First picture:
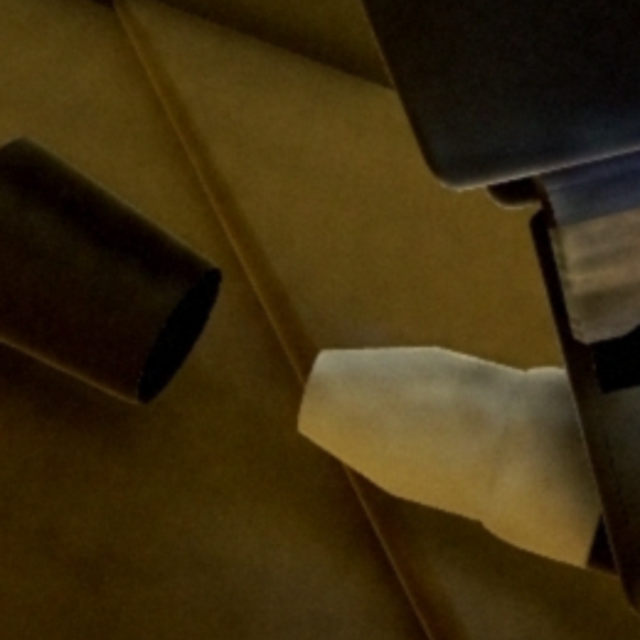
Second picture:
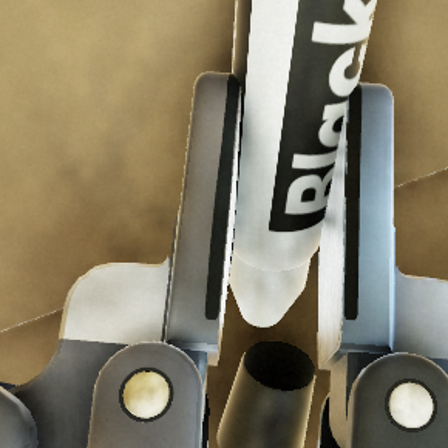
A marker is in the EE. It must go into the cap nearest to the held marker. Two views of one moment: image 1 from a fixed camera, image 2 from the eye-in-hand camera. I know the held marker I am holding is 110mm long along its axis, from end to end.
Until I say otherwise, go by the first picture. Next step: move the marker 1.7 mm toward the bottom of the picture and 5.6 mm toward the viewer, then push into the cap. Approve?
Not yet. Tilt the marker's rear end 14° toward the bottom of the picture, pivoting on its leading end. Then make that move, and push it straight in.

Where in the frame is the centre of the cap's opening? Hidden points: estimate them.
(177, 335)

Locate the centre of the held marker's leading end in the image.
(311, 391)

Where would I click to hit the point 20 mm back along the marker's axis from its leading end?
(519, 451)

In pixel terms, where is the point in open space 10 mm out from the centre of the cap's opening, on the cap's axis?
(267, 387)

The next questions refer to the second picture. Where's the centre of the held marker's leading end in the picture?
(261, 310)

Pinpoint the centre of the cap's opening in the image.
(279, 365)

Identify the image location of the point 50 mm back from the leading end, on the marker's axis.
(294, 77)

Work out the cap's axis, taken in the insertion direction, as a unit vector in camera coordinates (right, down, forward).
[-0.17, 0.85, 0.49]

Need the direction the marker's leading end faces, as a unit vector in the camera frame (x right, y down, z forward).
[-0.09, 0.73, 0.68]

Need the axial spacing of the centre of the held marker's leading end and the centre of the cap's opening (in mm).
12.7 mm

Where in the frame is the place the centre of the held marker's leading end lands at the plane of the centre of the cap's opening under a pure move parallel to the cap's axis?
(250, 360)

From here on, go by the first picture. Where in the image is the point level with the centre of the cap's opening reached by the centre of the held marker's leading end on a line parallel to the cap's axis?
(197, 326)
